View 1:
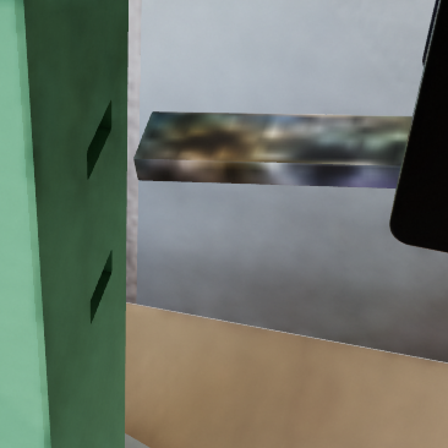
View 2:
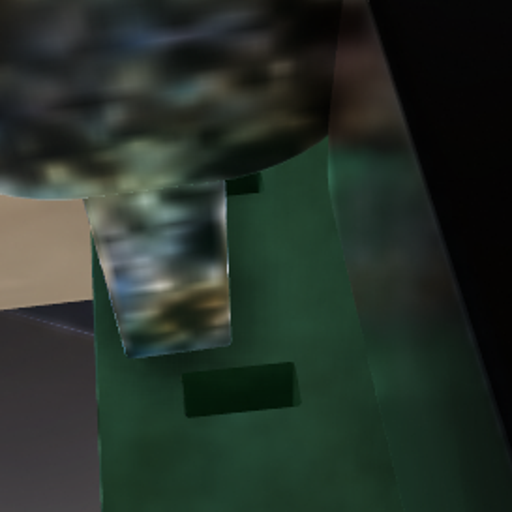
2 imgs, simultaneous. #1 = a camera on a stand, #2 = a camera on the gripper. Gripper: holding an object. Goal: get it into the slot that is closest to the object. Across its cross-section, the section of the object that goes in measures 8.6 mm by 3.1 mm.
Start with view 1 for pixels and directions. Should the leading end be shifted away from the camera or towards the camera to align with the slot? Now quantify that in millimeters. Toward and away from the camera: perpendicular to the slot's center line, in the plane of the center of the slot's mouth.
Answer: towards, 6 mm
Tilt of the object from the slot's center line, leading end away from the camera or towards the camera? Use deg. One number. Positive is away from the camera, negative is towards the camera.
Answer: 7
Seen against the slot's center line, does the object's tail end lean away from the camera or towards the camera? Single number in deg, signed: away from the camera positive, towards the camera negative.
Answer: -7
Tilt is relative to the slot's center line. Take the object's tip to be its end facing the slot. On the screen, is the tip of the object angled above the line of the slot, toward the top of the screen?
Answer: No
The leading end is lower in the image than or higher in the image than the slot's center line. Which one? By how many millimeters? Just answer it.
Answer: 0 mm
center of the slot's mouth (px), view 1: [99, 139]
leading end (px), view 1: [144, 145]
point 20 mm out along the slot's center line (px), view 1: [285, 174]
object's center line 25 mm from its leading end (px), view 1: [373, 152]
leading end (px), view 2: [176, 334]
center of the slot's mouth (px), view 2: [240, 389]
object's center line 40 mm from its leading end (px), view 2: [139, 65]
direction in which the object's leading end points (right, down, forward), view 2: [0.06, 0.56, 0.83]
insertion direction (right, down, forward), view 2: [0.07, 0.70, 0.71]
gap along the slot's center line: 4 mm
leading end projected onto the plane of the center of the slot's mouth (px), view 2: [179, 357]
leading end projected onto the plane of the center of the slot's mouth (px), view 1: [111, 139]
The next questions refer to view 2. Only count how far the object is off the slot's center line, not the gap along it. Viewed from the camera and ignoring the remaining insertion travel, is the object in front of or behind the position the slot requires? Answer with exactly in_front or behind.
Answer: behind
